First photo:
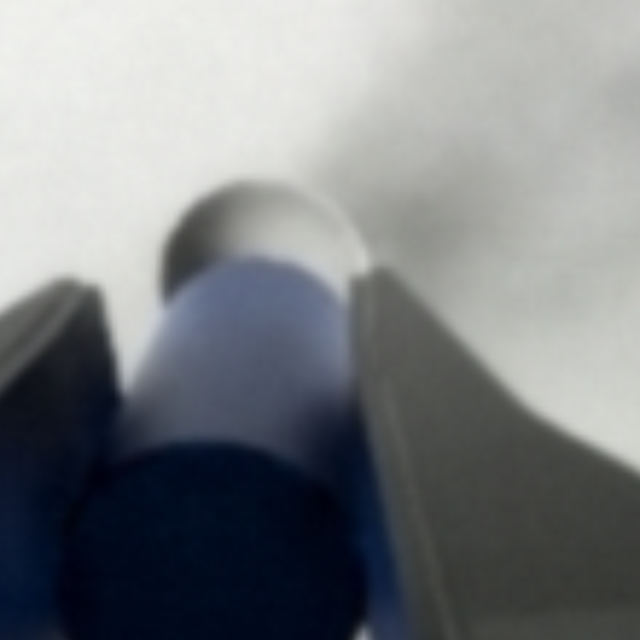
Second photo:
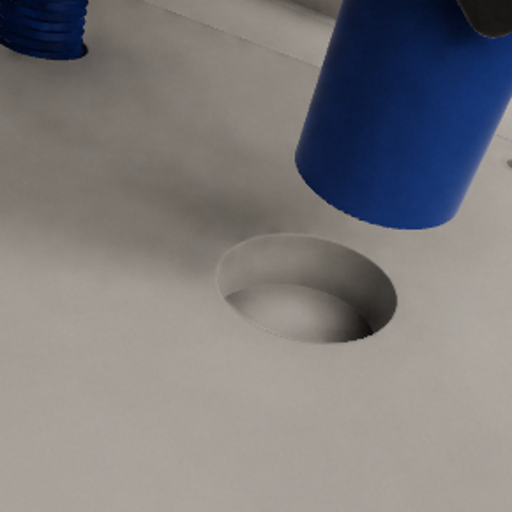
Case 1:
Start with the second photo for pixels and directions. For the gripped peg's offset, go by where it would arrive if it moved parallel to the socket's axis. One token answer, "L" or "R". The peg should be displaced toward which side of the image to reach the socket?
L

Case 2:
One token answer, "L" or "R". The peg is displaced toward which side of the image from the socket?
R

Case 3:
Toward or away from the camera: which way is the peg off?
Away from the camera

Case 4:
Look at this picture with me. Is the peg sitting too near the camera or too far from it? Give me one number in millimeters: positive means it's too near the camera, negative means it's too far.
-1 mm

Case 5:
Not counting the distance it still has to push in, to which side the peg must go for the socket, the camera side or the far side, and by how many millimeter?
To the camera side, 1 mm.

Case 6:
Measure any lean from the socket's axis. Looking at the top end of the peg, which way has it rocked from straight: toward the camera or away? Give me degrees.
Toward the camera, 3°
